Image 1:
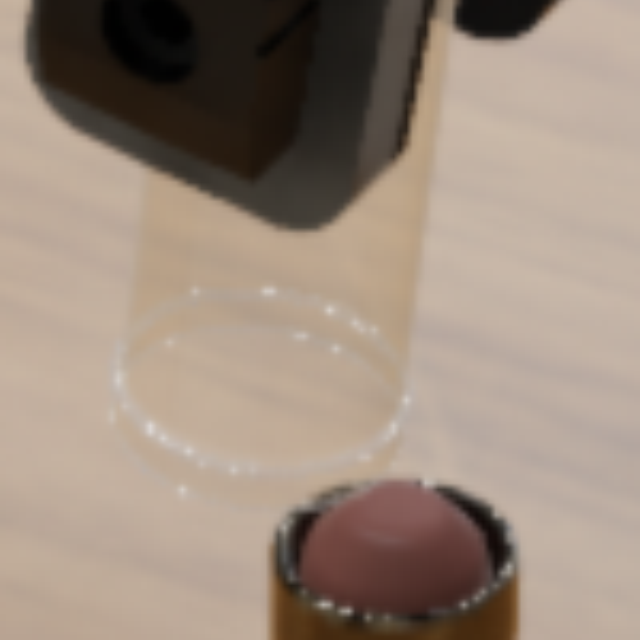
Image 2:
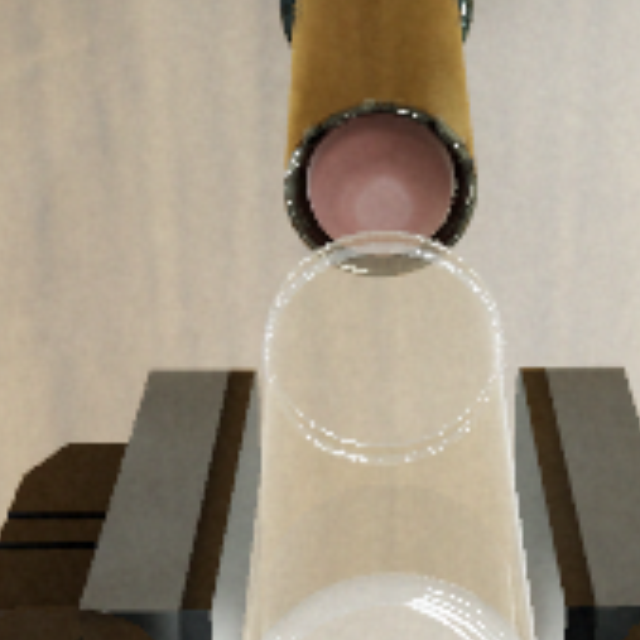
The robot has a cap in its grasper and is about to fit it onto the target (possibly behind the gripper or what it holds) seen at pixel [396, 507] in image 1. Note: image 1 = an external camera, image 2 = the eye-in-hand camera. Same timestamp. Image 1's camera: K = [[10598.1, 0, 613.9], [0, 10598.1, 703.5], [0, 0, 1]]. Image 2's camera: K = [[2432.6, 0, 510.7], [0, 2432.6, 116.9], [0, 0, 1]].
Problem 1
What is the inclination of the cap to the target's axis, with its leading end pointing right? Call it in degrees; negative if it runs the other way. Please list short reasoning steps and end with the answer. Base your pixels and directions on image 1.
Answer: Leading end at (257,420)
10 mm back along its center line: (273,288)
If it were straight, that would be at (259,283)
The difference has a component of 14.2 px right
At about 16.76 px/mm, that's 14.2 / 16.76 = 0.8 mm
Its tail end leans asin(0.8 / 10) = 5° that way, so its leading end points left
Final answer: -5

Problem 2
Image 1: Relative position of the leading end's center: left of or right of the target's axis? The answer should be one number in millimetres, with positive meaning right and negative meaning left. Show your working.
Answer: Leading end at (257,420), target at (396,507)
Gap along the axis ≈ 3.0 mm
Pushed straight on, it lands at (257,461)
Its miss has a component of 140.5 px left
Scale that way ≈ 16.59 px/mm
Offset = 140.5 / 16.59 = 8.5 mm
Final answer: -8.5

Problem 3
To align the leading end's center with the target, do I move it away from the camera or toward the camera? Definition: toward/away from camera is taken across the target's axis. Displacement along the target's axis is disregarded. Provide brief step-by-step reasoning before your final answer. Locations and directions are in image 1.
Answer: Image 1: leading end at (257,420), target at (396,507)
Image 2: leading end at (383,339), target at (381,209)
Let g be the gap along the axis, d the offset away from image 1's camera, and s the offset to the right in image 1
s ≈ -8.5 mm
In image 1 it looks 5.1 mm out along the axis: 0.81 g + 0.59 d = 5.1
In image 2 it looks 0.0 mm across the axis (right is positive): -0.88 d - 0.47 s = 0.0
Solving: g = 3.0 mm, d = 4.5 mm
Final answer: Toward

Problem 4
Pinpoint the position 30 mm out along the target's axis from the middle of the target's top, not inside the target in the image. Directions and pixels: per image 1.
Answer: (405,92)

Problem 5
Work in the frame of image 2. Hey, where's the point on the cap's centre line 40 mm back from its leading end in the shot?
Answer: (388,602)

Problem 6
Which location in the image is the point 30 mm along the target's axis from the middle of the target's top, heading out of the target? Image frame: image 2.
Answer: (385,412)

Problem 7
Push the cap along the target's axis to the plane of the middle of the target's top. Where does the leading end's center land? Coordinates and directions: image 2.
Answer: (383,320)
